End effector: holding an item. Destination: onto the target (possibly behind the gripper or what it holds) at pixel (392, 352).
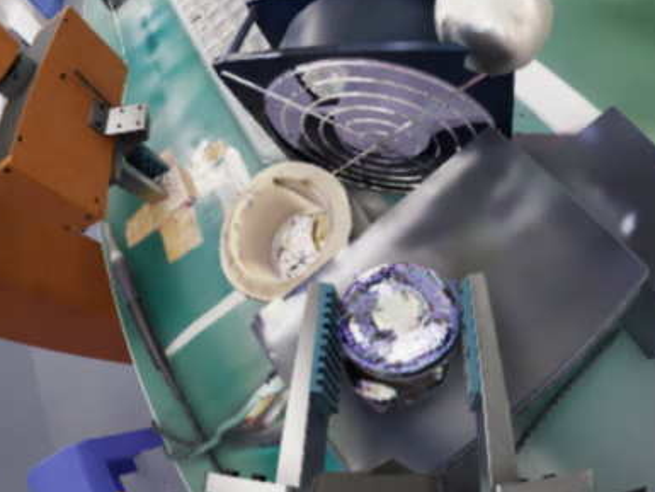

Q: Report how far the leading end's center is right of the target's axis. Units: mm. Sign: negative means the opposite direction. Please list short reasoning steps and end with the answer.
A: Leading end at (400, 323), target at (392, 352)
Gap along the axis ≈ 7.6 mm
Pushed straight on, it lands at (403, 325)
Its miss has a component of 11.8 px right
Scale that way ≈ 2.53 px/mm
Offset = 11.8 / 2.53 = 4.7 mm
Answer: 4.7

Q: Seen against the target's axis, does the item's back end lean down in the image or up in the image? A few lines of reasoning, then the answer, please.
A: Leading end at (400, 323)
10 mm back along its center line: (397, 313)
If it were straight, that would be at (394, 320)
The difference has a component of 7.0 px up in the image
At about 2.79 px/mm, that's 7.0 / 2.79 = 2.5 mm
Its back end leans asin(2.5 / 10) = 14° that way, so its leading end points down in the image
Answer: up

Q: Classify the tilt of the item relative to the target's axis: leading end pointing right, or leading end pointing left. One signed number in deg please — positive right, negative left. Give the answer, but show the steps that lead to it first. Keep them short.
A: Leading end at (400, 323)
10 mm back along its center line: (397, 313)
If it were straight, that would be at (394, 320)
The difference has a component of 3.2 px right
At about 2.81 px/mm, that's 3.2 / 2.81 = 1.1 mm
Its back end leans asin(1.1 / 10) = 6° that way, so its leading end points left
Answer: -6

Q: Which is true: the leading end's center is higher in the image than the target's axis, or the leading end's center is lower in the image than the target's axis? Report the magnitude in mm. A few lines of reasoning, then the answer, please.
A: Leading end at (400, 323), target at (392, 352)
Gap along the axis ≈ 7.6 mm
Pushed straight on, it lands at (403, 325)
Its miss has a component of 26.0 px up in the image
Scale that way ≈ 2.51 px/mm
Offset = 26.0 / 2.51 = 10.4 mm
Answer: higher, 10.4 mm

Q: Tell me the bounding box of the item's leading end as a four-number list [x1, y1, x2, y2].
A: [340, 271, 460, 381]

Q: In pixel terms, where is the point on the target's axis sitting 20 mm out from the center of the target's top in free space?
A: (379, 349)

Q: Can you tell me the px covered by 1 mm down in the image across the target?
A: 2.5

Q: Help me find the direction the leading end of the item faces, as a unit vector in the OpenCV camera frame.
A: [0.12, 0.65, 0.75]

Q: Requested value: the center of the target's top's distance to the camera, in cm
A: 16.1 cm
